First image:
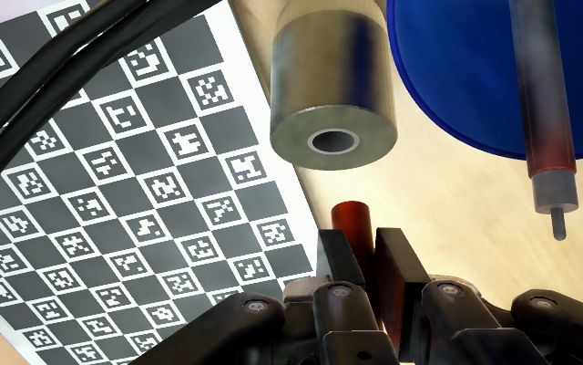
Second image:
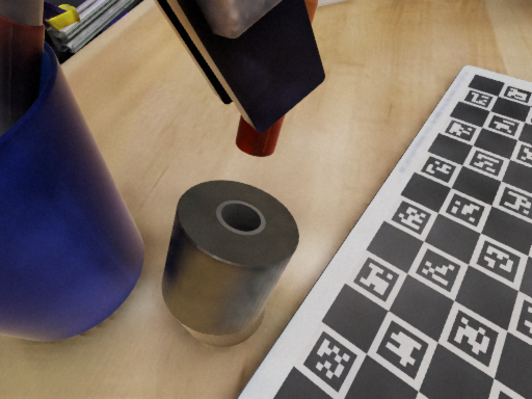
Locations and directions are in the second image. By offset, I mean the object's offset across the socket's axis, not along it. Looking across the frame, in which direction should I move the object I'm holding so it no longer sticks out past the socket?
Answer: To the right.
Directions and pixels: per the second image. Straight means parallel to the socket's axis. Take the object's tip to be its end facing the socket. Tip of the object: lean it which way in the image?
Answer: Left
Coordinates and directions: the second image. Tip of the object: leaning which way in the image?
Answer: Right
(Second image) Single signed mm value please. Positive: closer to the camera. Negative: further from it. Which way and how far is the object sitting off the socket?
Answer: -2.9
